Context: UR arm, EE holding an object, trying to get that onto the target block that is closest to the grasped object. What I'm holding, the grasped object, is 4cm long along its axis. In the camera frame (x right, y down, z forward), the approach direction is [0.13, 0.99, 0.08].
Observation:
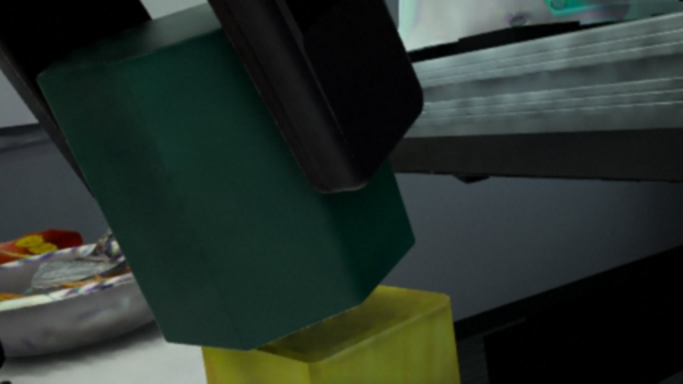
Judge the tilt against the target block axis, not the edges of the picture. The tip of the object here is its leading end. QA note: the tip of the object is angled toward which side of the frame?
Right
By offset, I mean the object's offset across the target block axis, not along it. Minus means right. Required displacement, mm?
-4.4 mm
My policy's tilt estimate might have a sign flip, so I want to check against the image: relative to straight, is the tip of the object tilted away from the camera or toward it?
The tip is tilted away from the camera.
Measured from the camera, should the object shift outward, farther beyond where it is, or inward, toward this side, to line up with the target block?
Outward
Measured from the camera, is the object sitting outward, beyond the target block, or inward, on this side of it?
Inward
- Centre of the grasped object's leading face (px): [290, 270]
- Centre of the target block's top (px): [324, 311]
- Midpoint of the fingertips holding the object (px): [265, 167]
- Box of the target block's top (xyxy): [192, 277, 455, 360]
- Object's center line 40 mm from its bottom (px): [190, 20]
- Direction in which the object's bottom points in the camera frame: [0.27, 0.90, 0.33]
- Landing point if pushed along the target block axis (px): [298, 325]
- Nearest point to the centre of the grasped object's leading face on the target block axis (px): [317, 258]
